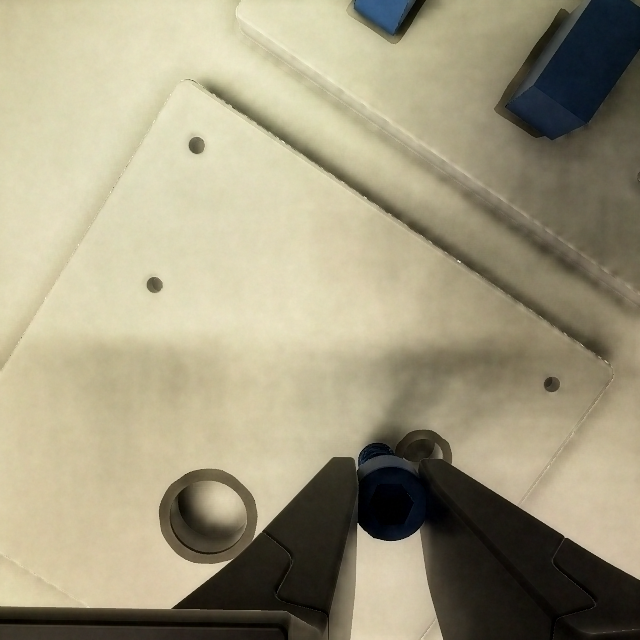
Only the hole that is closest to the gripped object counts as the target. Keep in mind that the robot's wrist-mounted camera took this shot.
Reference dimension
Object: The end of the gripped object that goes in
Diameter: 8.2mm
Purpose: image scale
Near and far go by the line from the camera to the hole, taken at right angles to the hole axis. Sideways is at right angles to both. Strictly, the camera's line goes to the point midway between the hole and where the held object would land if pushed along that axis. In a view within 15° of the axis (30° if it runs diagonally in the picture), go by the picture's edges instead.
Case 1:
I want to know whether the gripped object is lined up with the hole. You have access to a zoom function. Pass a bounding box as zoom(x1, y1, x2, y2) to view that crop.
zoom(280, 370, 500, 590)
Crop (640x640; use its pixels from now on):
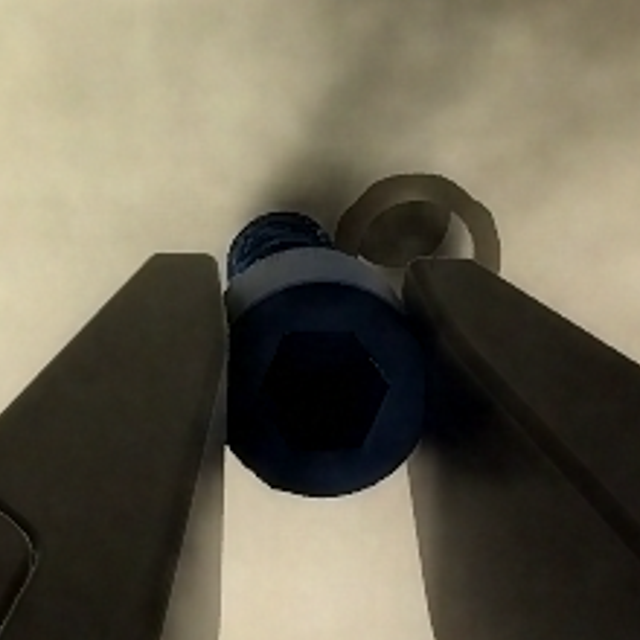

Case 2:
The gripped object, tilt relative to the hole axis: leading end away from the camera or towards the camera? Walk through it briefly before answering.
If it were straight, the gripped object would be seen about 21° from end-on
It's seen about 15° from end-on
Its tail end leans 21 - 15 = 6° towards the camera, so its leading end points away from the camera
Answer: away

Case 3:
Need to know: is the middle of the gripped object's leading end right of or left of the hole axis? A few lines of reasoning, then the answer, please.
Leading end at [281, 264], hole at [416, 257]
Gap along the axis ≈ 2.3 mm
Pushed straight in, it lands at [278, 253]
Its miss has a component of 127.7 px left
Scale that way ≈ 13.34 px/mm
Offset = 127.7 / 13.34 = 9.6 mm
Answer: left

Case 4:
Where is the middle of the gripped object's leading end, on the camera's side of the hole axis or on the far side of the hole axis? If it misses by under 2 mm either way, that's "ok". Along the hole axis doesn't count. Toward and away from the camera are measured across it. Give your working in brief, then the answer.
Leading end at [281, 264], hole at [416, 257]
Gap along the axis ≈ 2.3 mm
Pushed straight in, it lands at [278, 253]
Its miss has a component of 51.0 px towards the camera
Scale that way ≈ 12.87 px/mm
Offset = 51.0 / 12.87 = 4.0 mm
Answer: camera's side
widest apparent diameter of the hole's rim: 118 px
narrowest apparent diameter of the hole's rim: 112 px
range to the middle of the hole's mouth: 13.5 cm
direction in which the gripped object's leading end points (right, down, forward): [0.01, -0.02, 1.00]
